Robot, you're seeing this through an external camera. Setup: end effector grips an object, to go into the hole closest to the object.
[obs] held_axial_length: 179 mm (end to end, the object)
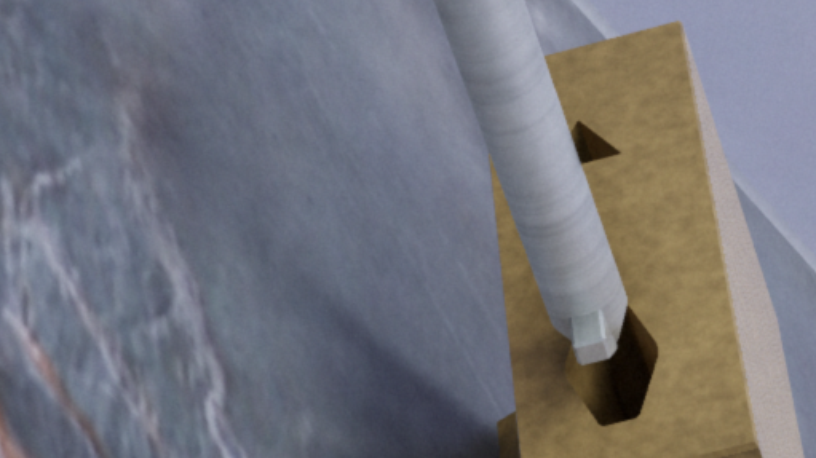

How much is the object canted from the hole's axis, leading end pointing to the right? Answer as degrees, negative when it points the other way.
-0.3

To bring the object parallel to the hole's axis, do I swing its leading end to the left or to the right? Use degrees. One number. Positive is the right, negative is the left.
0.3

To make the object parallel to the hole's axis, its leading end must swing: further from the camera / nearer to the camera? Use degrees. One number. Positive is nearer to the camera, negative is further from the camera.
-0.6

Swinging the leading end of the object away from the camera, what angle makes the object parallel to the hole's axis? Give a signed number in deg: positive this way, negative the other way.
0.6

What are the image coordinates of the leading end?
[600, 340]

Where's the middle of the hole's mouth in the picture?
[611, 360]

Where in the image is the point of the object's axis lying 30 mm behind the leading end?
[509, 86]

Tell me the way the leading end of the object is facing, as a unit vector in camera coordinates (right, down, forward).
[0.27, 0.76, 0.58]

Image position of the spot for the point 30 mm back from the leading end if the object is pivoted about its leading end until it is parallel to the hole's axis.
[508, 89]

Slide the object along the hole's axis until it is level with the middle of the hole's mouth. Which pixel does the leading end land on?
[607, 360]
